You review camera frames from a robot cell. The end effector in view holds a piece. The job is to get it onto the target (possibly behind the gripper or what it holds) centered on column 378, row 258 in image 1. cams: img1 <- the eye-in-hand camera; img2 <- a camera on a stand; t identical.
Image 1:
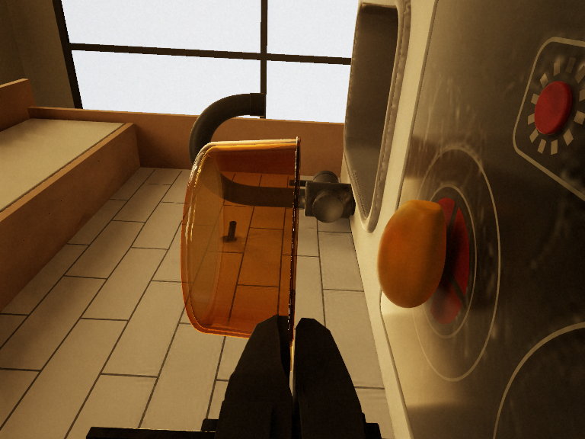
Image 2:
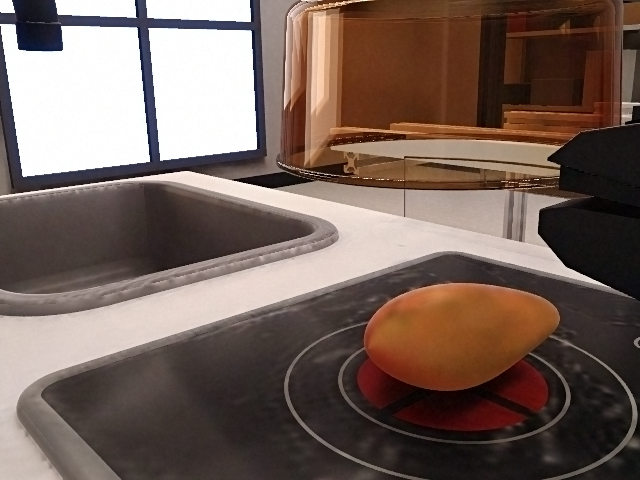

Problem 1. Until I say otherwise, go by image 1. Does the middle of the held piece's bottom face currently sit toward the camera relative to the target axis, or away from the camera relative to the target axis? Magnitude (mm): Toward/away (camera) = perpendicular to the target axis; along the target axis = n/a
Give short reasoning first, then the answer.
Image 1: leading end at [296, 240], target at [378, 258]
Image 2: leading end at [441, 158], target at [455, 290]
Let g be the gap along the axis, d the offset away from image 1's camera, and s the offset downward in image 1
s ≈ -5.5 mm
In image 1 it looks 33.9 mm out along the axis: 0.98 g + 0.22 d = 33.9
In image 2 it looks -4.6 mm across the axis (right is positive): -1.0 d - 0.07 s = -4.6
Solving: g = 33.5 mm, d = 5.0 mm
Answer: away, 5.0 mm

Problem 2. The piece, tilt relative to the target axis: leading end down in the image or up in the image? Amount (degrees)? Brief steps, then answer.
Leading end at [296, 240]
30 mm back along its center line: [224, 237]
If it were straight, that would be at [224, 236]
The difference has a component of 0.6 px down in the image
At about 2.4 px/mm, that's 0.6 / 2.4 = 0.2 mm
Its back end leans asin(0.2 / 30) = 0° that way
Answer: 0 deg
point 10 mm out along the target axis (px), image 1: [354, 256]
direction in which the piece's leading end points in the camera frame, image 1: [1.00, 0.04, 0.00]
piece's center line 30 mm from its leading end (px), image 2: [445, 35]
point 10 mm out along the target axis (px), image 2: [456, 253]
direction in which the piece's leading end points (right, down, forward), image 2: [0.03, 0.96, 0.27]
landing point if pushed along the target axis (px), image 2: [438, 282]
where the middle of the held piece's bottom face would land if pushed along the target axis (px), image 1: [376, 244]

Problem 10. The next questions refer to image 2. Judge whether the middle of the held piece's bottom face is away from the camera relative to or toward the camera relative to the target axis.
away
